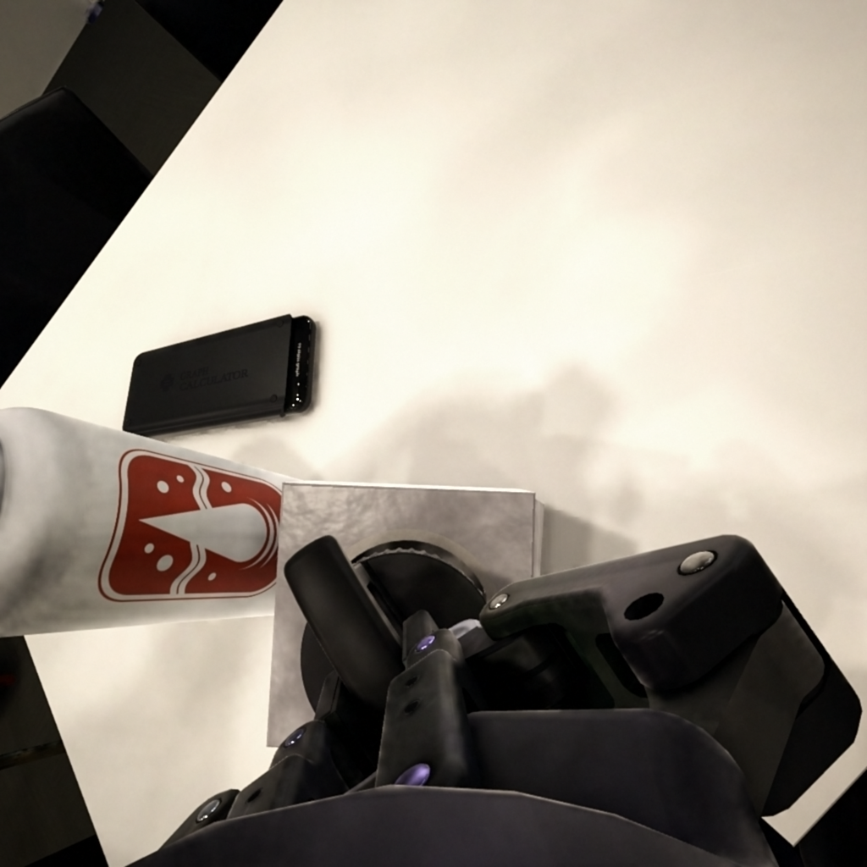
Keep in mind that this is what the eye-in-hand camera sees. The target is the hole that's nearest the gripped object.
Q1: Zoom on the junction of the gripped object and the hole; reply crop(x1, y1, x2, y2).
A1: crop(210, 500, 540, 830)
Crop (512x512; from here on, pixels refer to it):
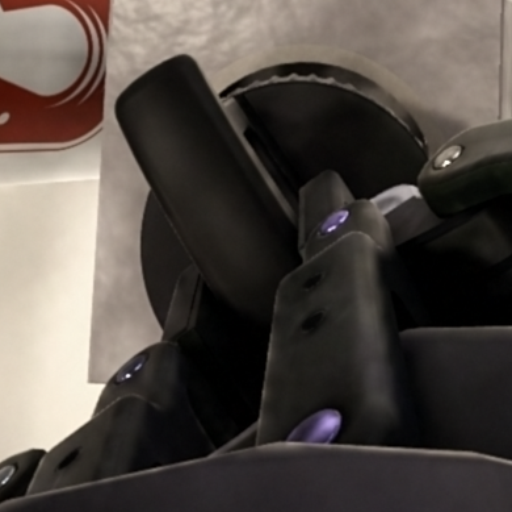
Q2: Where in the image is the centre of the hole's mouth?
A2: (304, 198)
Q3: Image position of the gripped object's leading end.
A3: (297, 213)
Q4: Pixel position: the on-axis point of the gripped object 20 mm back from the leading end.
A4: (296, 236)
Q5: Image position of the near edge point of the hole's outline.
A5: (328, 63)
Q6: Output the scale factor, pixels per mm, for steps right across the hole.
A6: 3.7
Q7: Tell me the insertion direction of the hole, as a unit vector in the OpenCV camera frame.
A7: [0.00, 0.07, 1.00]
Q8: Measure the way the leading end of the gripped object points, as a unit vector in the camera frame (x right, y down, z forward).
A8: [-0.05, 0.13, 0.99]
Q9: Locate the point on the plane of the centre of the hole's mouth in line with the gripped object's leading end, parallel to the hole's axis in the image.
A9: (301, 195)
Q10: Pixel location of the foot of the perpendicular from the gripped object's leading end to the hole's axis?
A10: (300, 217)
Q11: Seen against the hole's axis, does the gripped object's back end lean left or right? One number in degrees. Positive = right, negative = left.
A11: 2
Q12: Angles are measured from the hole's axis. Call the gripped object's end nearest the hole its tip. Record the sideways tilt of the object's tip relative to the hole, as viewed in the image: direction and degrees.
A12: Left, 2°
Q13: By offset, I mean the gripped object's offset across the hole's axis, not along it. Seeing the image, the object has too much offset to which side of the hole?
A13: The left
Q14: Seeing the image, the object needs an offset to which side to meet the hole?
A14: The right
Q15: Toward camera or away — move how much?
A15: 0.8 mm away from the camera.
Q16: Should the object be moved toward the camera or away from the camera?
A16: away from the camera
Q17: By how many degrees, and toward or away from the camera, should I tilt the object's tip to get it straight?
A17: 4 degrees, toward the camera.
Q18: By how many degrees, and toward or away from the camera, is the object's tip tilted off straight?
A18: 4 degrees, away from the camera.
